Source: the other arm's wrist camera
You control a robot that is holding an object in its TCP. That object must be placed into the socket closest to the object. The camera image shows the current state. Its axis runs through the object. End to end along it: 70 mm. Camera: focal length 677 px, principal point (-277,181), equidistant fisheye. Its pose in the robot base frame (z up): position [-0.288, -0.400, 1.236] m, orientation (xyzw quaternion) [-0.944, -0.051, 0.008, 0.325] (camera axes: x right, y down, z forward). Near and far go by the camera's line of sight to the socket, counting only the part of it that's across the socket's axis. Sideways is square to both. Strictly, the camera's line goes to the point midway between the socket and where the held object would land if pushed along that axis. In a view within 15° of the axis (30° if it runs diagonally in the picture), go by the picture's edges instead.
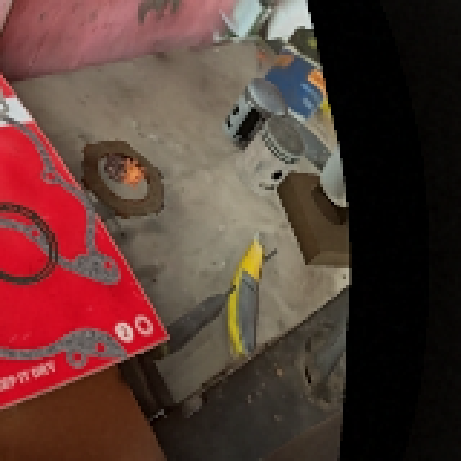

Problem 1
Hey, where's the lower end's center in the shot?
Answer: (338,189)
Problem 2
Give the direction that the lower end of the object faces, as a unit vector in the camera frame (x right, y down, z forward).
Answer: [0.09, 0.70, 0.71]
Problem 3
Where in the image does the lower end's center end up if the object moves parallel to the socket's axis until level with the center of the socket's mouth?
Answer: (326,203)
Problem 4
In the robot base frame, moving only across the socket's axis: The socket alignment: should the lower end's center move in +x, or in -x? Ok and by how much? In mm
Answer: Unclear from this view: probably between 13.0 mm -x and 10.0 mm +x. A closer look or another angle would help.
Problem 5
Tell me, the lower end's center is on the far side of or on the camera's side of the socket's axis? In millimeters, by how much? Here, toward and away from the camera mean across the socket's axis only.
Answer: Unclear from this view: somewhere between 28.0 mm to the camera's side and 0.0 mm. A closer look or another angle would help.
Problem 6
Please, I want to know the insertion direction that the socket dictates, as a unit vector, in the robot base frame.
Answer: [0.00, 0.00, -1.00]
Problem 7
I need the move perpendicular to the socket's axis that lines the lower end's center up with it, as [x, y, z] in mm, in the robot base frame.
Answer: [5.3, -0.7, 0.0]
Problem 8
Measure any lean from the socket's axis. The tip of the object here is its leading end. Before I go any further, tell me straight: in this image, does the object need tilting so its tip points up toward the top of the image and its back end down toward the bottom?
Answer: Yes
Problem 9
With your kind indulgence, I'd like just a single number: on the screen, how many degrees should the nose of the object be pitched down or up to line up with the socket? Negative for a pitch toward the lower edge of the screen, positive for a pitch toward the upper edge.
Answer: +8.6°
